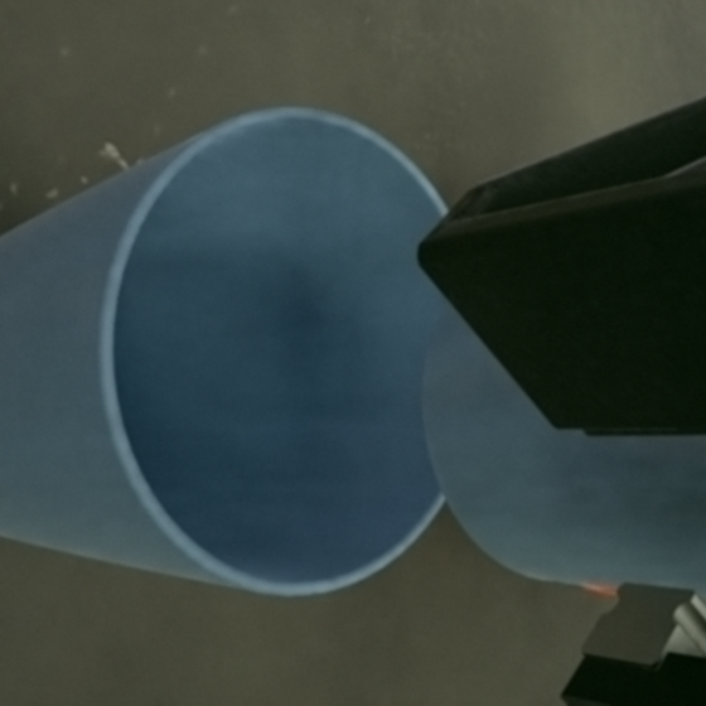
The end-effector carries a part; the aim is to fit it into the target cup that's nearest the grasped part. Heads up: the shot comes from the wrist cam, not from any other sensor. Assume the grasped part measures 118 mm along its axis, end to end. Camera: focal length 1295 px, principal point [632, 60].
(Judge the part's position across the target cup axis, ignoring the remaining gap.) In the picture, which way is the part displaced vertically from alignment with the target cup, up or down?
Down

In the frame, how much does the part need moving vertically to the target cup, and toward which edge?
16.3 mm, toward the top edge

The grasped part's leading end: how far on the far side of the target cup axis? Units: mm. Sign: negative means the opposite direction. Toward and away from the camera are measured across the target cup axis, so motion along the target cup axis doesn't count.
16.4

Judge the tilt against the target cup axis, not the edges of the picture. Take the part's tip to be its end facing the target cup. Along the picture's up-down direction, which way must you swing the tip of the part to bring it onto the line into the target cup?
Upward

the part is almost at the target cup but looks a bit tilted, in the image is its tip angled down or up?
its tip is angled down.

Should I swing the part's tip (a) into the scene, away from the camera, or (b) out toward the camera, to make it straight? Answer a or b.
b
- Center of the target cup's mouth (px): [321, 339]
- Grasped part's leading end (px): [550, 407]
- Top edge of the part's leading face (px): [525, 248]
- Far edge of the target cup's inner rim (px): [477, 326]
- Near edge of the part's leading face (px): [421, 429]
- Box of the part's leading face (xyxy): [419, 248, 660, 580]
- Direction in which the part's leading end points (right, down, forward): [-0.71, 0.31, 0.63]
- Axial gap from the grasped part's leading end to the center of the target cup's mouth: 38.5 mm
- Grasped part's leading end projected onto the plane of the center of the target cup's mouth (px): [395, 421]
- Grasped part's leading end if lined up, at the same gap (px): [475, 316]
